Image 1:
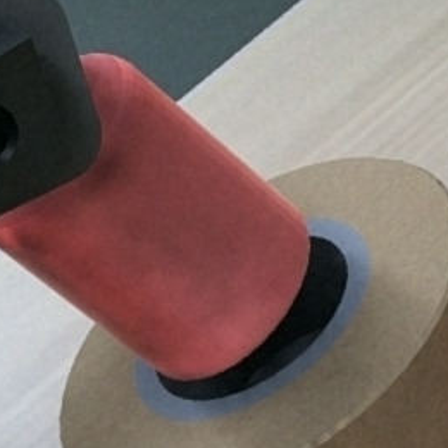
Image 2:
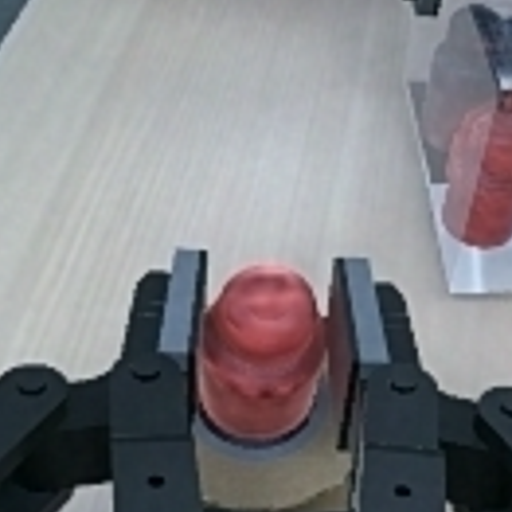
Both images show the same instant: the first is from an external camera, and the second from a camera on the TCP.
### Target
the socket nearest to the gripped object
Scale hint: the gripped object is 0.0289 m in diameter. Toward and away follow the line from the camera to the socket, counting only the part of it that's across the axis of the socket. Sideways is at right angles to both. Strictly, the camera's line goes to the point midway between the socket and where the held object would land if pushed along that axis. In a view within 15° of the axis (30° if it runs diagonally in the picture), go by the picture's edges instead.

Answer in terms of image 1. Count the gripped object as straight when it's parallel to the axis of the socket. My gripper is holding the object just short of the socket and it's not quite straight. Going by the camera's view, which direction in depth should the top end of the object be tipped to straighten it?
Away from the camera
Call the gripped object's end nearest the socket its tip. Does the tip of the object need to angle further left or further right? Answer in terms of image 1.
Further left
